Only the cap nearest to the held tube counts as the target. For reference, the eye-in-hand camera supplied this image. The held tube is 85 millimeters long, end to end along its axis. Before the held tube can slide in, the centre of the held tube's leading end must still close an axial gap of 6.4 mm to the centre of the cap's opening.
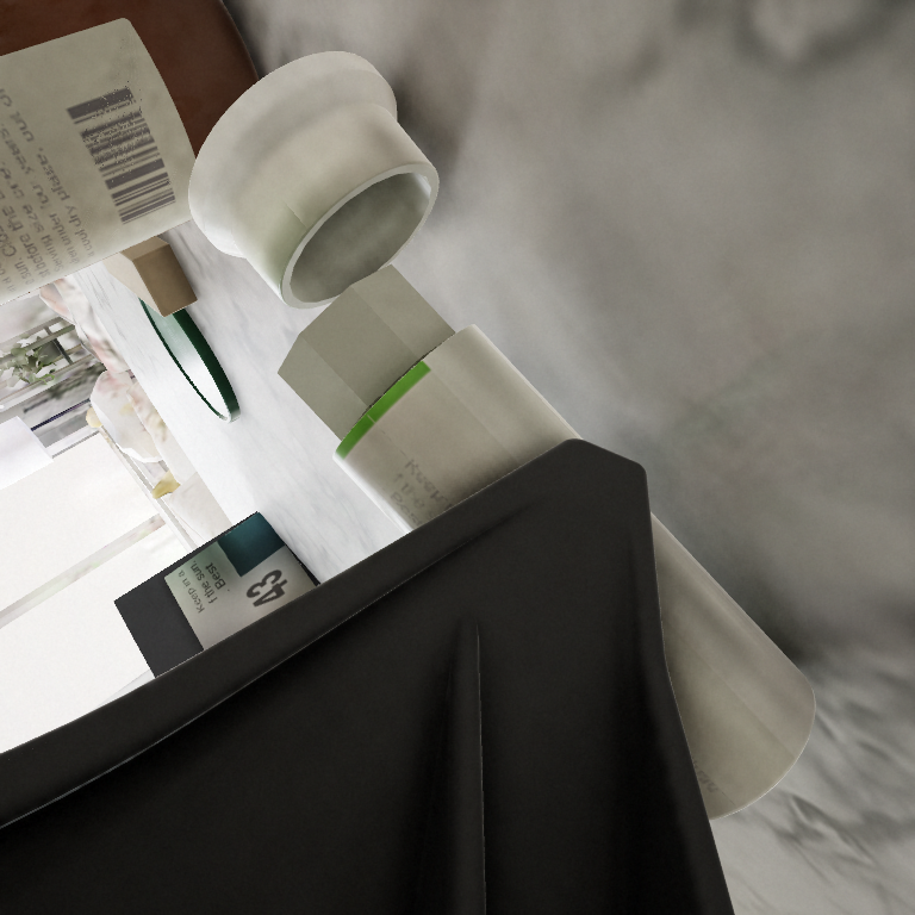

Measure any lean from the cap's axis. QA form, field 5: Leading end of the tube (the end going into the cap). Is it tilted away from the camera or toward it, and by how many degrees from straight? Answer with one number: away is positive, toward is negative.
-5°
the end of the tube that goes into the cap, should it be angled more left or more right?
right
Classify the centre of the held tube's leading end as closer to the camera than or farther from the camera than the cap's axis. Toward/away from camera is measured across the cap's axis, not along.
farther
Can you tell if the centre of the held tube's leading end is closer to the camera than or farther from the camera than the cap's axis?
farther
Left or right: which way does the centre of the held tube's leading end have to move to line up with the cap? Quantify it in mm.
10.2 mm right
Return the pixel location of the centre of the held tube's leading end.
(339, 323)
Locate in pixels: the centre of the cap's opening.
(362, 241)
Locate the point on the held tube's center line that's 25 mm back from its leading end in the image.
(455, 447)
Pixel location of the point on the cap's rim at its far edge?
(379, 268)
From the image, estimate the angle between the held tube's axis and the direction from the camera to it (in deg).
76
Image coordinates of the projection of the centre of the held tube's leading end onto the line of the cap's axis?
(390, 274)
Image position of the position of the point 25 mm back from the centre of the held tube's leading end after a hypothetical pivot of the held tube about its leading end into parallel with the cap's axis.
(446, 454)
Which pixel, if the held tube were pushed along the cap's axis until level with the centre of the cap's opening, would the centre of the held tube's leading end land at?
(312, 291)
